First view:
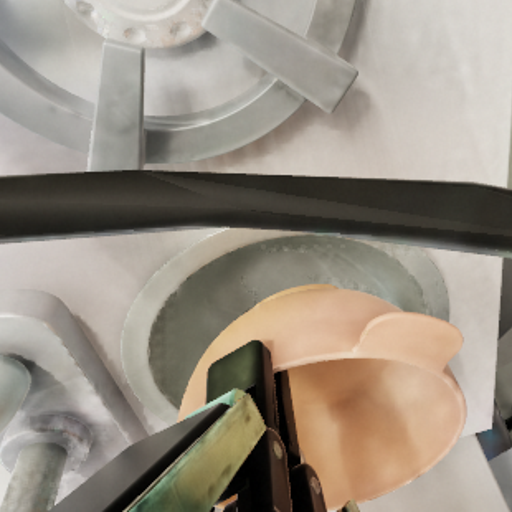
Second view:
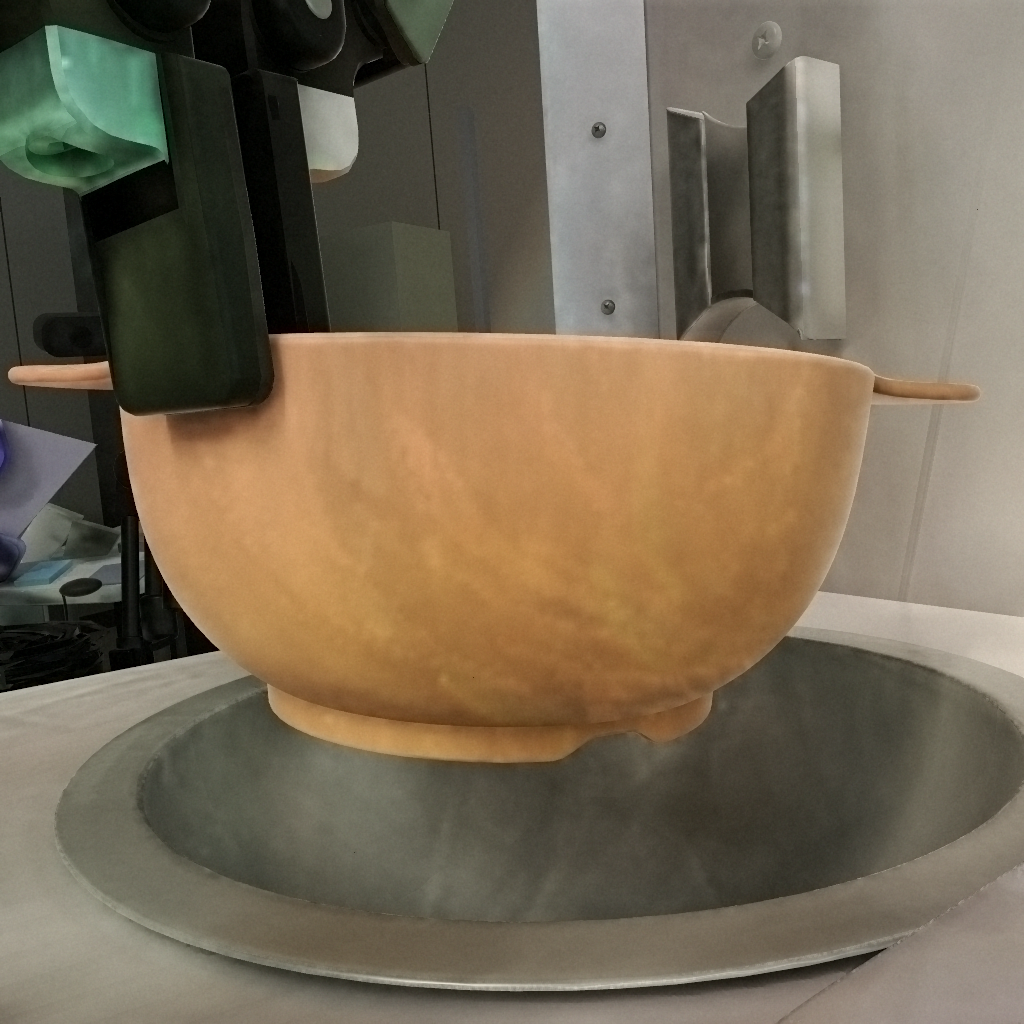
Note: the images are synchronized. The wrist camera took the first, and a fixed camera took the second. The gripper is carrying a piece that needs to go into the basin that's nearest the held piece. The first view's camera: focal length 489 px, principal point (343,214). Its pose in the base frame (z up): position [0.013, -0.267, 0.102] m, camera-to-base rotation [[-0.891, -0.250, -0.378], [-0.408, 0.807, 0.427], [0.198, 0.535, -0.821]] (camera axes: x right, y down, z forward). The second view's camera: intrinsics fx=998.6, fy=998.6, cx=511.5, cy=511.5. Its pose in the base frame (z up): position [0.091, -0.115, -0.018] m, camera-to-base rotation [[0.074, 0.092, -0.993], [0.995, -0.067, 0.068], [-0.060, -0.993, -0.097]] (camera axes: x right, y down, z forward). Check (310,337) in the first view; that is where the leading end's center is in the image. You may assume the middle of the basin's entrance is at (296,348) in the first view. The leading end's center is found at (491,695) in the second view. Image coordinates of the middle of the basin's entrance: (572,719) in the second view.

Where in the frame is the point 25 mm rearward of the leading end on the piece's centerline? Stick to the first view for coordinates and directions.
(317,381)
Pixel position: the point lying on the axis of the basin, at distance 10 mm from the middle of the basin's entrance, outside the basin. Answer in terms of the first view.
(299,364)
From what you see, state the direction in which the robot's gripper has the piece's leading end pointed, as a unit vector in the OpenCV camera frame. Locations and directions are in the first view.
[-0.18, -0.60, 0.78]
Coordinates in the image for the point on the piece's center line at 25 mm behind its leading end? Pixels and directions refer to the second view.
(493,552)
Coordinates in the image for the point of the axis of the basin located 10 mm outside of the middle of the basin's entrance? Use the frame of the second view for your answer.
(569,663)
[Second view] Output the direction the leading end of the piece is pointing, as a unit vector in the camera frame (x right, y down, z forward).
[-0.02, 1.00, 0.07]
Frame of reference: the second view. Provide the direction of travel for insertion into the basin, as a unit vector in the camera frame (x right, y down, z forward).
[0.06, 0.99, 0.10]
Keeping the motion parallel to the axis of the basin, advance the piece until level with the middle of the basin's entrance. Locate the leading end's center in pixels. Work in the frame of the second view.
(493,724)
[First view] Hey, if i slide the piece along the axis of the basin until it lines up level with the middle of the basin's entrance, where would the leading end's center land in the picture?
(308,329)
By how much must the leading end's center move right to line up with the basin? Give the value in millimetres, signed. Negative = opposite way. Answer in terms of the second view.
13.9
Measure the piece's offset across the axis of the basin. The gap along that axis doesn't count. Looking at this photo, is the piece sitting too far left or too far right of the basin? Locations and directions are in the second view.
It's sitting too far left.
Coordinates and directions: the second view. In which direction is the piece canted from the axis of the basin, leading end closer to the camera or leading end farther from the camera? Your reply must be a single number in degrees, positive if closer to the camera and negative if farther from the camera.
1
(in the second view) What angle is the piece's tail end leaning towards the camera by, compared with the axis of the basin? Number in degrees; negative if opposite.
-1
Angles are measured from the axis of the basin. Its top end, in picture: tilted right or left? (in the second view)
right
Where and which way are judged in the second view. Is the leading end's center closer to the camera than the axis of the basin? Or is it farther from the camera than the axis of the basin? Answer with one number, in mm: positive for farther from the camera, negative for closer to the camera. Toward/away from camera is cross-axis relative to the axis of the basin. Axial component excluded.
-0.2
